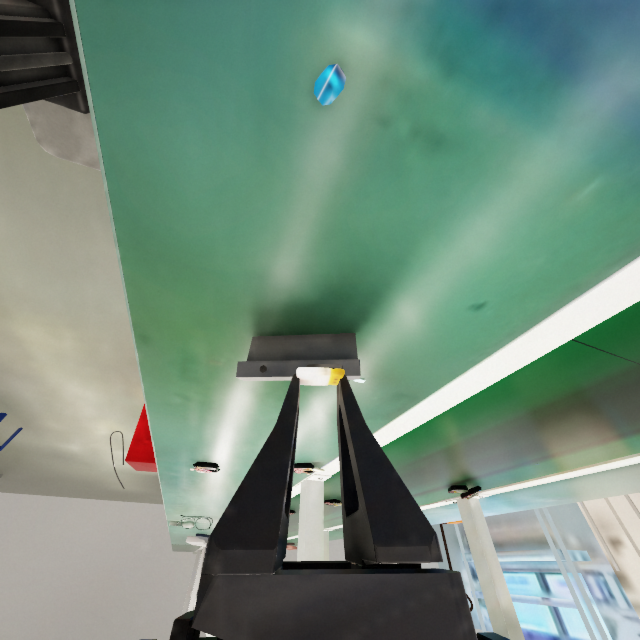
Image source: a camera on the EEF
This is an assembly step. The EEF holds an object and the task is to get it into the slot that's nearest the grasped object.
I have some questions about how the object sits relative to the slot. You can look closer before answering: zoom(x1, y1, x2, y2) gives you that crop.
zoom(270, 340, 370, 440)
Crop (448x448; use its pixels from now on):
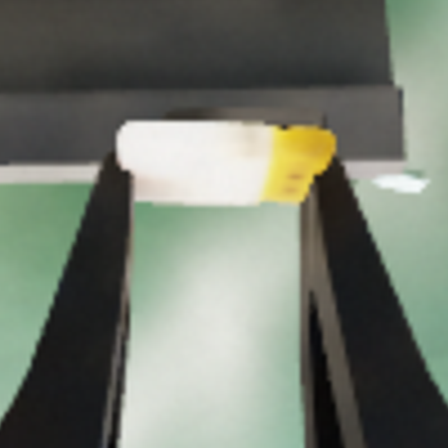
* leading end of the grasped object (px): (217, 192)
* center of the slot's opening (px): (243, 125)
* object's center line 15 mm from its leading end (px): (224, 154)
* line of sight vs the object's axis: 17 degrees
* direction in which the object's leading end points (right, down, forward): [-0.05, 0.49, 0.87]
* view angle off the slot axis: 11 degrees
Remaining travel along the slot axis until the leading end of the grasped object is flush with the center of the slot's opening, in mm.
Can't tell exactly when looking along the axis: about 23 to 42 mm. A side view would help.
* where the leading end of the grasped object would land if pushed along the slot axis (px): (235, 221)
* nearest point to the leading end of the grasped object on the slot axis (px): (228, 79)
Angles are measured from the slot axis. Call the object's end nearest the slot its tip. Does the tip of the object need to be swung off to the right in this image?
Yes.
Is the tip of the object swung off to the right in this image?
No.
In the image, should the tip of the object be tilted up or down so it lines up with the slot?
up
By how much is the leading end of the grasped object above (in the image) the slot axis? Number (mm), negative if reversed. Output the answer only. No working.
-14
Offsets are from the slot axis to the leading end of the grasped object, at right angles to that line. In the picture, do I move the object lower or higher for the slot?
Move it higher in the picture.
